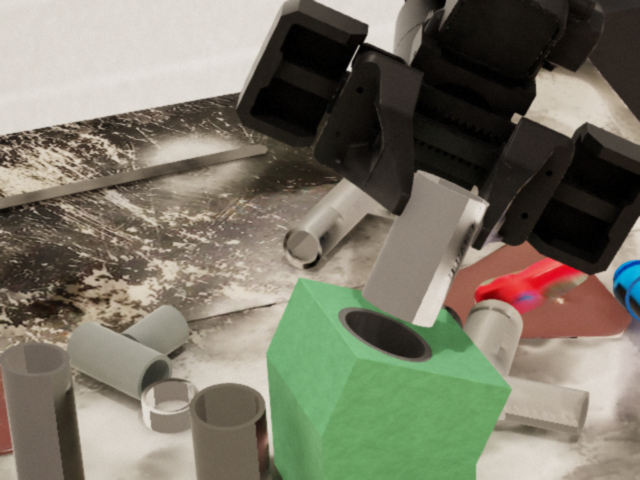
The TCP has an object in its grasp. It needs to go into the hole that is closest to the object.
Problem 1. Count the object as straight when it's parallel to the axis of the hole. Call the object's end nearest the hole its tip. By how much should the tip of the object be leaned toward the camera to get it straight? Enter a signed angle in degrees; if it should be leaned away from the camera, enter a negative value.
-10°
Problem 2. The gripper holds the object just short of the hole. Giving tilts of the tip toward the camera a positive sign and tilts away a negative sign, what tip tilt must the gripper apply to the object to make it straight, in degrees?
-10°
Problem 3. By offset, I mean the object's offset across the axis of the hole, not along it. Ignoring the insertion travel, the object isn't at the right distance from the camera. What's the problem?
It's too close to the camera.
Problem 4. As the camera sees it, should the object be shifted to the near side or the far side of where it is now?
the far side
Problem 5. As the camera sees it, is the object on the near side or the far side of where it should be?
the near side
